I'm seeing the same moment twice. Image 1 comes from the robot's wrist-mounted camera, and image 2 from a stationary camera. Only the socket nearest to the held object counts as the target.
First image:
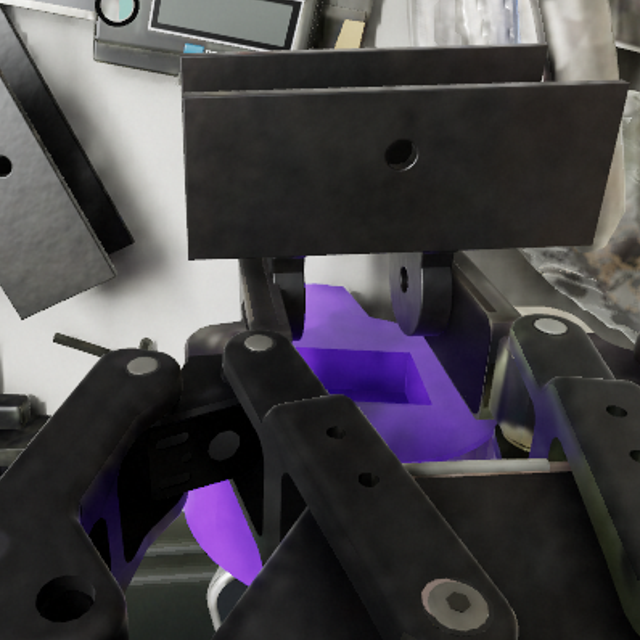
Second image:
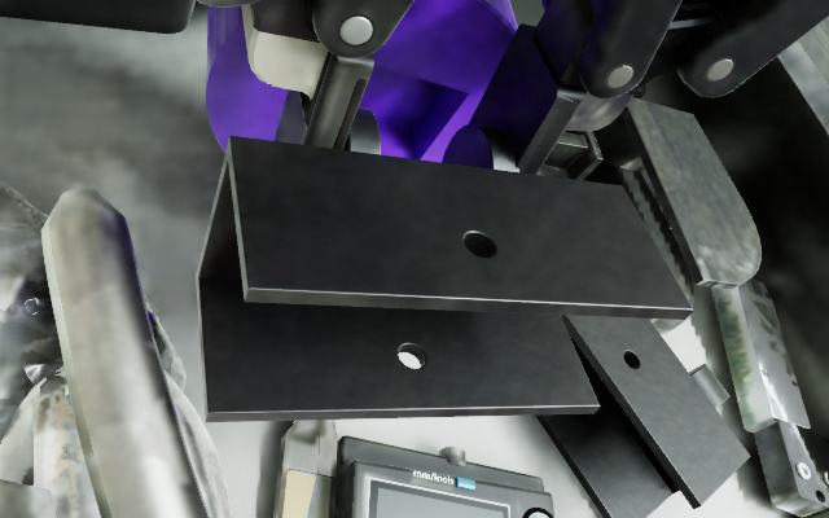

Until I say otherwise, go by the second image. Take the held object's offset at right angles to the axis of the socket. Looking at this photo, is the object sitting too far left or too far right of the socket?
It's sitting too far right.
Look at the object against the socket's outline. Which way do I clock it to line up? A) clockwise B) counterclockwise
A
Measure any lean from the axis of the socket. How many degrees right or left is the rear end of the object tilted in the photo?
6° right.
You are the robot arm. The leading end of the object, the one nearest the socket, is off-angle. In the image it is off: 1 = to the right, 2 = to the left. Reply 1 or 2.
2
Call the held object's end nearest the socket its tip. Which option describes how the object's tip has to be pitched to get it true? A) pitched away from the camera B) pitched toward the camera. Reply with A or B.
B
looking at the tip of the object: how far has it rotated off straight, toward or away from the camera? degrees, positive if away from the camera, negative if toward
+6°
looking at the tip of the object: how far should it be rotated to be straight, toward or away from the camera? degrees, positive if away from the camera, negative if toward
-6°
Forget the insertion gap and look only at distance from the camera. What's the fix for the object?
Move it away from the camera.
